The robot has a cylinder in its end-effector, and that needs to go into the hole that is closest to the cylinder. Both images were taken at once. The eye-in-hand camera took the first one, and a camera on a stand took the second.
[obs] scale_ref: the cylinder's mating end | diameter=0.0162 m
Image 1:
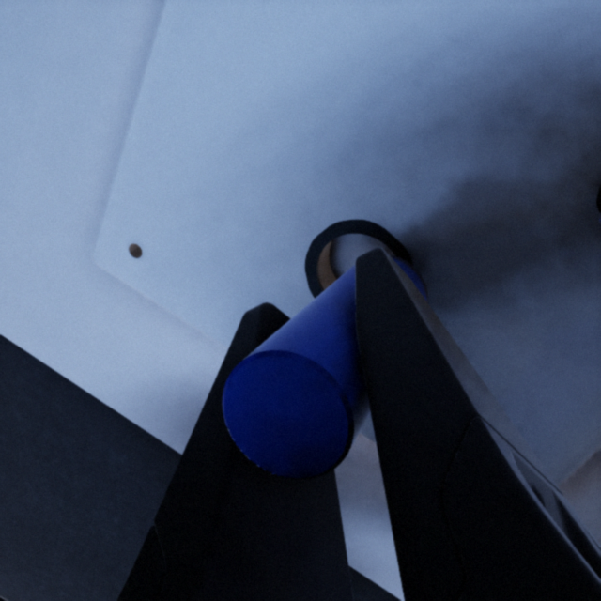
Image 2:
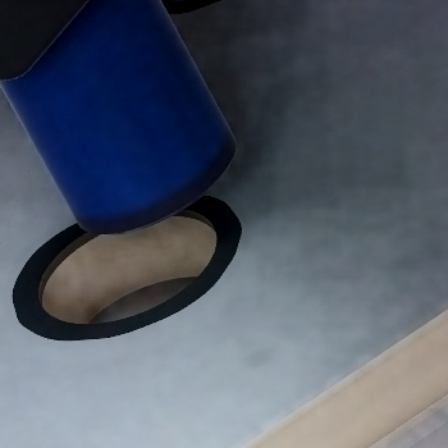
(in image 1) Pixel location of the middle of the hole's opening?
(358, 275)
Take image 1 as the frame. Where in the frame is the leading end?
(384, 296)
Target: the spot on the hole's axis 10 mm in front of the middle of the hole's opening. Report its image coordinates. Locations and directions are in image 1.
(343, 297)
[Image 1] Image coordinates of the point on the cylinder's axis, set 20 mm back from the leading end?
(354, 331)
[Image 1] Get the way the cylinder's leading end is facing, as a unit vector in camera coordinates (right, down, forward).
[0.35, -0.28, 0.89]
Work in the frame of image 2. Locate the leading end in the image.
(158, 184)
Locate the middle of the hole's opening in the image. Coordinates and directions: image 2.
(127, 265)
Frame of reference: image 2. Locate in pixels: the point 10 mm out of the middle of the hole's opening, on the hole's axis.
(89, 176)
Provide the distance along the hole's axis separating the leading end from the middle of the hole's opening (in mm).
4.5
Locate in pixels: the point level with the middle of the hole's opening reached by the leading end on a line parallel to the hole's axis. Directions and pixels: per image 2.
(174, 223)
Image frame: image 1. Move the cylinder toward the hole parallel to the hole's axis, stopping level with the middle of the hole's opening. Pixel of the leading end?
(390, 286)
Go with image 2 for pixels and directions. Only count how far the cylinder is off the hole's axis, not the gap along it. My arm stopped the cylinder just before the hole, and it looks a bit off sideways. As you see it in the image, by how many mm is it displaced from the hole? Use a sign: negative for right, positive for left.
-5.4 mm
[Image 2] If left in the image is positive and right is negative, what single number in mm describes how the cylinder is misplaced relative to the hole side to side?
-5.4 mm
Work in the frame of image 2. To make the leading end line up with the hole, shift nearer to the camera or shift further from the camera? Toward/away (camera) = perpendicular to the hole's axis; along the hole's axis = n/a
nearer
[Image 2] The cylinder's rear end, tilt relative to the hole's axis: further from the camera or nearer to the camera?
further
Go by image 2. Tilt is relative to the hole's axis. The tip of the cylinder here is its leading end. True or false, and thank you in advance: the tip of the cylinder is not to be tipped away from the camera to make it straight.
False
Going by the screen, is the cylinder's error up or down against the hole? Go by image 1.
The error is down on the screen.
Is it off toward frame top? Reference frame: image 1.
No
